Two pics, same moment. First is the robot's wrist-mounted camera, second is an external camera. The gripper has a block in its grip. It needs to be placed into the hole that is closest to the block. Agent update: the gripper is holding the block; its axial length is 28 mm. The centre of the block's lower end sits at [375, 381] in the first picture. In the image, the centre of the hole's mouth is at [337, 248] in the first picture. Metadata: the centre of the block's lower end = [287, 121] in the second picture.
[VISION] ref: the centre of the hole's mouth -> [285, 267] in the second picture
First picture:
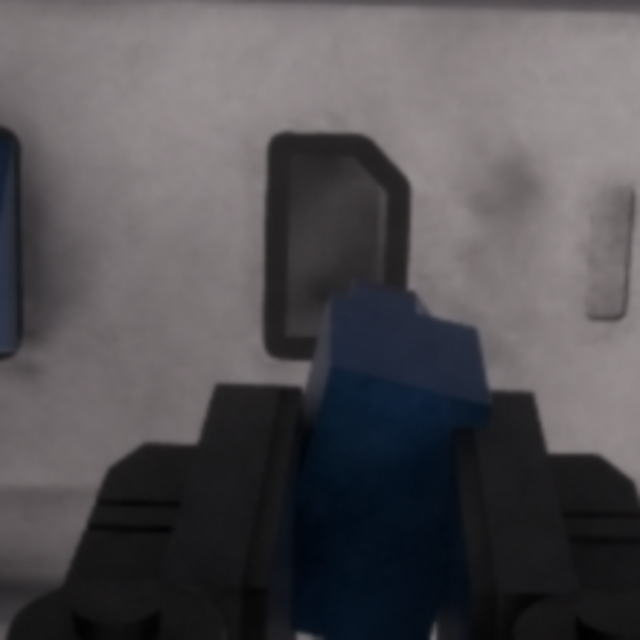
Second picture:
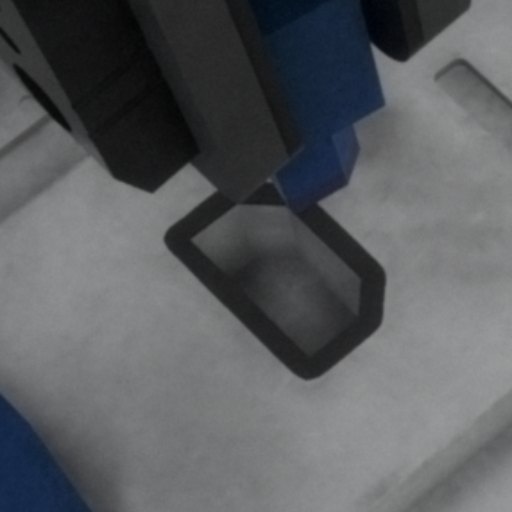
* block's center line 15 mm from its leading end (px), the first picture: [374, 448]
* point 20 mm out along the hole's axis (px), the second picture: [255, 158]

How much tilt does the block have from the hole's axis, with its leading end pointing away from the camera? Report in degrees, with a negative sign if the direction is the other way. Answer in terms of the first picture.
1
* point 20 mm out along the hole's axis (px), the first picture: [346, 314]
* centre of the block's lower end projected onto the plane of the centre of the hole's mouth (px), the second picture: [324, 276]

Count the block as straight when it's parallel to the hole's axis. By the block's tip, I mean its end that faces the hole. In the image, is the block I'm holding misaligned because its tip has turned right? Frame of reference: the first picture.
Yes

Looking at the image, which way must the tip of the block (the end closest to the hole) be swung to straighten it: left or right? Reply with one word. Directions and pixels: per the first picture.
left
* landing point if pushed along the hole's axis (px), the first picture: [358, 282]

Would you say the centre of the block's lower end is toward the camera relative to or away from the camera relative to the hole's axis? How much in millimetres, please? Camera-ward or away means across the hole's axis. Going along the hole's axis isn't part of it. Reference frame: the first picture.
away, 4 mm

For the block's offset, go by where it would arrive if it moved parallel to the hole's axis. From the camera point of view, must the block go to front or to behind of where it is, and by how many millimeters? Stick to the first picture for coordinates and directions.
To front, 4 mm

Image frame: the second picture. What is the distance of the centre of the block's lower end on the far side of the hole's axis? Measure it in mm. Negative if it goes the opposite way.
-2

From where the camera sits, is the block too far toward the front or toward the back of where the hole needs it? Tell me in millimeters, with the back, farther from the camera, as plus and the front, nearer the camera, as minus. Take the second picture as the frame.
-2 mm
